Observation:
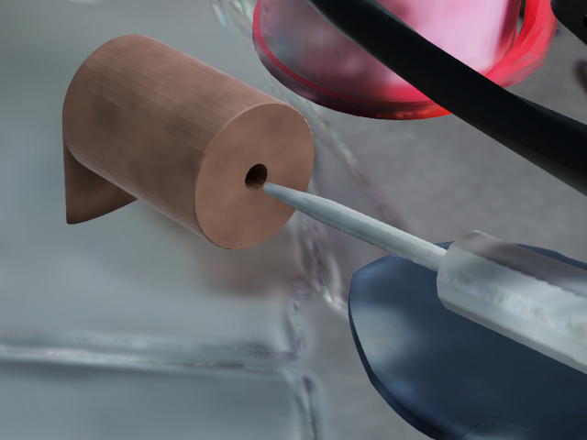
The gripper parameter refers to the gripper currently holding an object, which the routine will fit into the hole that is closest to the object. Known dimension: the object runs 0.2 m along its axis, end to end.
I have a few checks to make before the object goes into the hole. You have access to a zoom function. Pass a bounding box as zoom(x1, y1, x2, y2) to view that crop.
zoom(230, 130, 370, 270)
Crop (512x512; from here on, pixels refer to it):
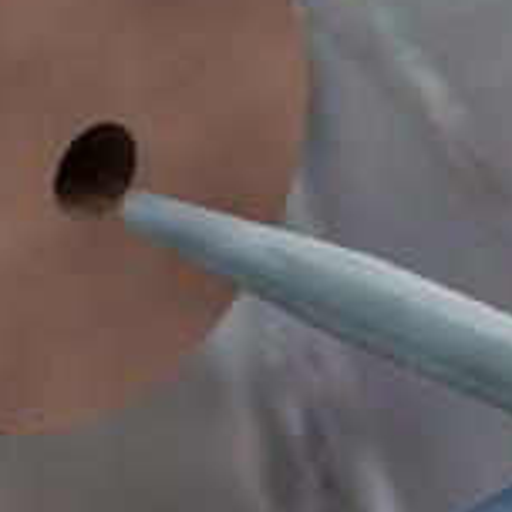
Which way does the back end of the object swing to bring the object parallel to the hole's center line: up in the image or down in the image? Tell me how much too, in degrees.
4.2° down
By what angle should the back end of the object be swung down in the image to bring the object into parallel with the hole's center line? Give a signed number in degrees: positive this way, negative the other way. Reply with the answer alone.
+4.2
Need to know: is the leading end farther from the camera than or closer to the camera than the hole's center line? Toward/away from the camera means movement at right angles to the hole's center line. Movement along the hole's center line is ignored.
Farther
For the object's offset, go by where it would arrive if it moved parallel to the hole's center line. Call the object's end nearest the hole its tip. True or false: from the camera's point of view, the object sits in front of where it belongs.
False
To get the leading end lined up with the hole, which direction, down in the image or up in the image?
Up
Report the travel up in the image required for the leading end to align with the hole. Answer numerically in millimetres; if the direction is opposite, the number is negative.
+1
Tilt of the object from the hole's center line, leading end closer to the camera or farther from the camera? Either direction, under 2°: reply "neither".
Farther
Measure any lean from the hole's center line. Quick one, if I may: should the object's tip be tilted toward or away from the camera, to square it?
Toward
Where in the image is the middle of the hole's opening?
(95, 172)
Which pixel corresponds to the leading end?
(137, 209)
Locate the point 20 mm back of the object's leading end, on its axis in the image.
(321, 286)
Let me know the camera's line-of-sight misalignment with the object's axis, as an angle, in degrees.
42.8
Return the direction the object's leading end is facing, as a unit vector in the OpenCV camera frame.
[-0.64, -0.28, 0.72]
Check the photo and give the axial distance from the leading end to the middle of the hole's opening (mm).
2
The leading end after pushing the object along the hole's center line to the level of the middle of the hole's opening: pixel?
(120, 200)
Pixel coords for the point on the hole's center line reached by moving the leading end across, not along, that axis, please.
(112, 181)
